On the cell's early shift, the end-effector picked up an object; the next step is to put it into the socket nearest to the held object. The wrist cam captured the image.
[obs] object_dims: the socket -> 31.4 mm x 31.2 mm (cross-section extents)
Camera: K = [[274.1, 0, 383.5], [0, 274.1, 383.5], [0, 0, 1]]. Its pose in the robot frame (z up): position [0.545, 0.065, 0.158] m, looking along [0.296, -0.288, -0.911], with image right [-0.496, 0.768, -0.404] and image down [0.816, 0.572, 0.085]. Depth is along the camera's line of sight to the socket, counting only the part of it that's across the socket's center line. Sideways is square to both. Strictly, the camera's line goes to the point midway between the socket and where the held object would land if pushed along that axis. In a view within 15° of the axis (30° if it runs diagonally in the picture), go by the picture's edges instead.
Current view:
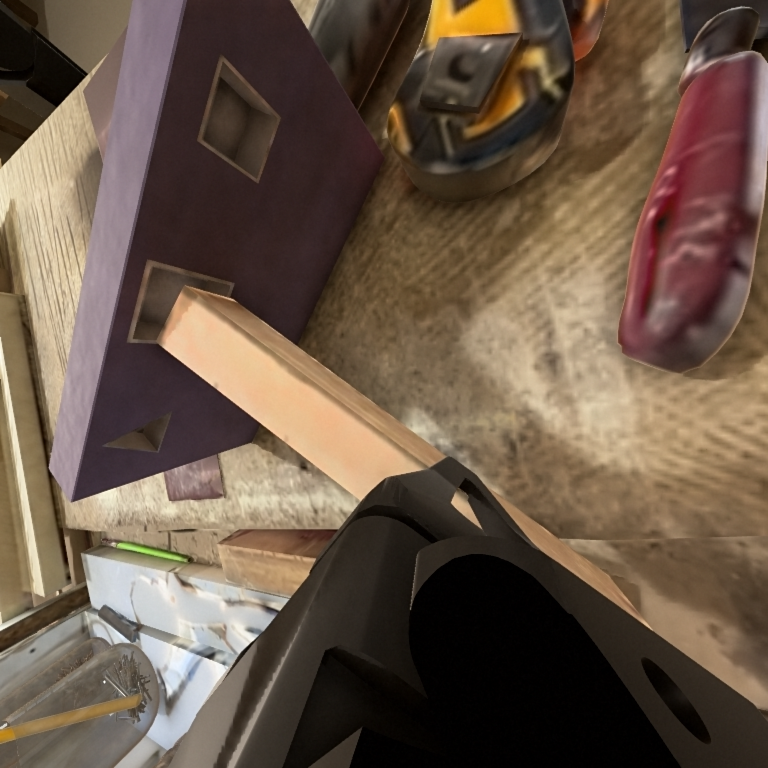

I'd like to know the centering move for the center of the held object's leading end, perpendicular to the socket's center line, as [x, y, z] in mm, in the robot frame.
[-1.0, 0.0, 2.8]
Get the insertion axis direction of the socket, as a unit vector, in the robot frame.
[0.00, -1.00, 0.00]
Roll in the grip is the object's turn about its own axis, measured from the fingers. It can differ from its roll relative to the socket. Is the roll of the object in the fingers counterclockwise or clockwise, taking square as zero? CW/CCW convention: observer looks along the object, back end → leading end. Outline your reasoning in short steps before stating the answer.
Across its leading end, its midline runs from (184, 343) to (211, 292)
Square in the fingers, that would run from (188, 343) to (207, 292)
So it's rolled about 8° clockwise
=> Clockwise
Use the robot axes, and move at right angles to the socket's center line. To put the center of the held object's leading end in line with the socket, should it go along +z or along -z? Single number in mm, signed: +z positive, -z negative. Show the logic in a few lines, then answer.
Move down in the image ≈ 0.7 mm, along [0.83, 0.00, 0.56]
Move farther from the camera ≈ -2.9 mm, along [0.56, 0.00, -0.83]
z: 0.7 × 0.56 + -2.9 × -0.83 = 2.8 mm
=> 2.8
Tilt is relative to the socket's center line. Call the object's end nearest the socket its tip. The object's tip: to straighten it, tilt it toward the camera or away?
Away, by 11°.
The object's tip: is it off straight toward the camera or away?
Toward, by 11°.
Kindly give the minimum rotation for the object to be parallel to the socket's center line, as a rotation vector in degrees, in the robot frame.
[12, 0, 3]
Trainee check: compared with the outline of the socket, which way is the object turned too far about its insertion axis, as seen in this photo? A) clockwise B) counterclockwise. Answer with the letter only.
A
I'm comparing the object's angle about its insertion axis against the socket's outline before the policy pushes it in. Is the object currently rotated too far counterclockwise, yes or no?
No.
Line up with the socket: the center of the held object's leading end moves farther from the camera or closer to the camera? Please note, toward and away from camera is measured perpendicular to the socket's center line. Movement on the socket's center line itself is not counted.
Closer
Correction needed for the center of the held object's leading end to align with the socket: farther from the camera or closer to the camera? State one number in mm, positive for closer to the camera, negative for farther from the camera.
2.9
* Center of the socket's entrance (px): (185, 310)
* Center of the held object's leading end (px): (197, 318)
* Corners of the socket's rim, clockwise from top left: (151, 264), (230, 285), (210, 343), (132, 339)
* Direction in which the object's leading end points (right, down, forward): [-0.81, -0.59, 0.08]
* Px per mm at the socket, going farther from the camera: 2.2
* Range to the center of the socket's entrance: 14.9 cm
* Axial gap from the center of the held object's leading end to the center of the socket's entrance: 4.7 mm
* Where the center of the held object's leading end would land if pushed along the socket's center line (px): (191, 313)
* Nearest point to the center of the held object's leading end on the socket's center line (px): (191, 315)
